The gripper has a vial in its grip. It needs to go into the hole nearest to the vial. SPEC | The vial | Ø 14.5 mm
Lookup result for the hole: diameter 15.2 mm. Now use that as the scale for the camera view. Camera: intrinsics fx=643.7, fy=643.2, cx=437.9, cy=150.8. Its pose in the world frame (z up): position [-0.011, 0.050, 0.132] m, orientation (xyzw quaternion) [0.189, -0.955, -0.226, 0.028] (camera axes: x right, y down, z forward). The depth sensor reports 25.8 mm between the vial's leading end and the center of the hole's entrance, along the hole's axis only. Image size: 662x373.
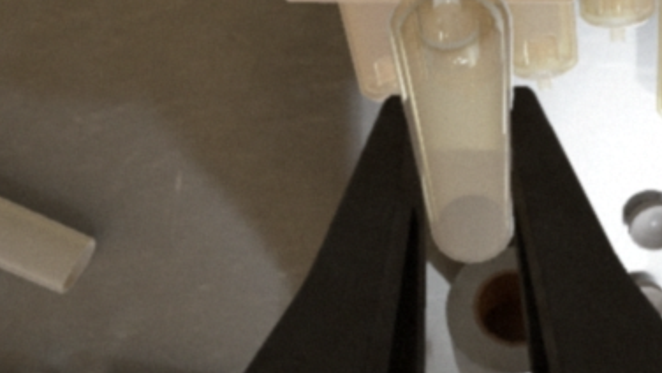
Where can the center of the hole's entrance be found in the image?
(514, 306)

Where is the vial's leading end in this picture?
(472, 225)

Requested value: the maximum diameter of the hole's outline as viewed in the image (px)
76

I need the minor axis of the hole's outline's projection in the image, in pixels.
68

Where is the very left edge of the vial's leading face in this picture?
(431, 228)

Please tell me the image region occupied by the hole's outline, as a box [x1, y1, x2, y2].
[477, 273, 552, 342]

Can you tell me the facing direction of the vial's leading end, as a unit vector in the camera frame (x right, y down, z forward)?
[0.10, 0.57, 0.81]

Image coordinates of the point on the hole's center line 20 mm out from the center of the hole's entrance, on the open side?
(513, 256)

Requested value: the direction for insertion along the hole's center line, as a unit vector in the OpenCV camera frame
[0.10, 0.63, 0.77]

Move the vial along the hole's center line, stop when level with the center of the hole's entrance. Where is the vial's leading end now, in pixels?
(480, 293)

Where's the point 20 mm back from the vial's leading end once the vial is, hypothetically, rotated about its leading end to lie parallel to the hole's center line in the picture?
(463, 154)

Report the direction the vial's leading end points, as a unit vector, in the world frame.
[-0.40, 0.78, -0.48]

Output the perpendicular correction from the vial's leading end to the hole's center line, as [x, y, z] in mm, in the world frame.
[-6.7, -2.0, 2.9]

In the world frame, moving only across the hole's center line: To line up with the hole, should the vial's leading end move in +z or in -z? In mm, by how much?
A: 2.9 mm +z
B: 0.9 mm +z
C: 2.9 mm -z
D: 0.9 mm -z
A

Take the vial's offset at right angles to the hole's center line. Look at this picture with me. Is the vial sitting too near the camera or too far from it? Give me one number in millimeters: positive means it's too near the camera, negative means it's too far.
-3.2 mm

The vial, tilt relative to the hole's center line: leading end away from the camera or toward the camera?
away

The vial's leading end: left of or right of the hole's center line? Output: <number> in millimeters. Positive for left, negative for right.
6.8

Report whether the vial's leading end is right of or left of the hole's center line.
left
